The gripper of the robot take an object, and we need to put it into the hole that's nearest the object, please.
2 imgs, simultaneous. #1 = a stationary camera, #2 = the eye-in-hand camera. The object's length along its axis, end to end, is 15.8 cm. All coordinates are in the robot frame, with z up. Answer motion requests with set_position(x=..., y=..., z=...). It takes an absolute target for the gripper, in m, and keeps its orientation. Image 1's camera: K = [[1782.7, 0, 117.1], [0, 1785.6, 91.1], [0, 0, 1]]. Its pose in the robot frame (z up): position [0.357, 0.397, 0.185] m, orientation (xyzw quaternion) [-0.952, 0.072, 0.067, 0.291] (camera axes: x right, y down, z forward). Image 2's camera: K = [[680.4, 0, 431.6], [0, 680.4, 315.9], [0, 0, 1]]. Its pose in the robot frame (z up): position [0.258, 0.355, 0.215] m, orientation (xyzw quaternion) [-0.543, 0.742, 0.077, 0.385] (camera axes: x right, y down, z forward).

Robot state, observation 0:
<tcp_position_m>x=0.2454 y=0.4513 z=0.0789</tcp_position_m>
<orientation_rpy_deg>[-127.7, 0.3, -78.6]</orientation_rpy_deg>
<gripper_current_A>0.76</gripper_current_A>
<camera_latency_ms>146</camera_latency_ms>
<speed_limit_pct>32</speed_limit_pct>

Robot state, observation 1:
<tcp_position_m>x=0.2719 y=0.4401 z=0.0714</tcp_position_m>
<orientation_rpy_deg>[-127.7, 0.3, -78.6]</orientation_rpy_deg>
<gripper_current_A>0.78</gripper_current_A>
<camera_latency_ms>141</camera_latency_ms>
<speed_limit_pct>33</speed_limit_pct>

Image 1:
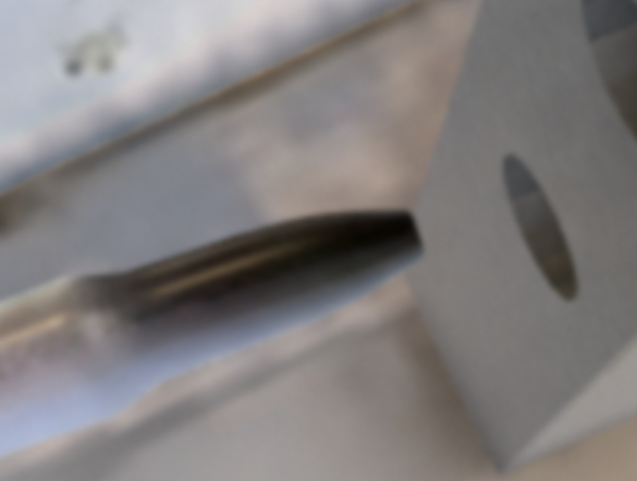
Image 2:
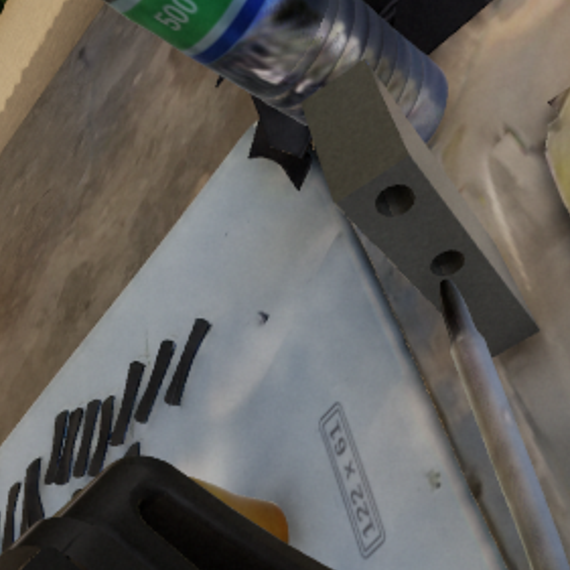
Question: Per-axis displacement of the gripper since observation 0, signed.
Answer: x=0.0265 y=-0.0112 z=-0.0075
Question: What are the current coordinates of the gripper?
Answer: x=0.2719 y=0.4401 z=0.0714
